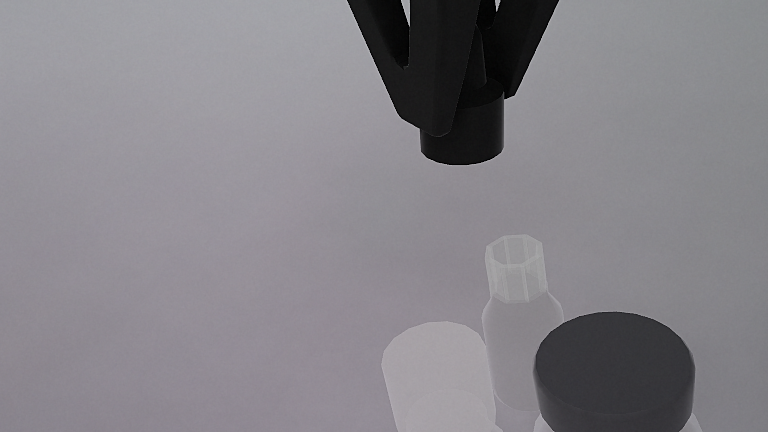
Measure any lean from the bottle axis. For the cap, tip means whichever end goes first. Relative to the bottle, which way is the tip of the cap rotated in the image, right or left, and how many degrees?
Left, 6 degrees
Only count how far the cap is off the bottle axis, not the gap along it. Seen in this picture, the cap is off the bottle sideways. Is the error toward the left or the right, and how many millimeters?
Toward the left, 8.1 mm
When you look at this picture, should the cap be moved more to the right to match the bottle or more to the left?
right
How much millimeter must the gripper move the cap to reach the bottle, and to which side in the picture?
8.1 mm to the right
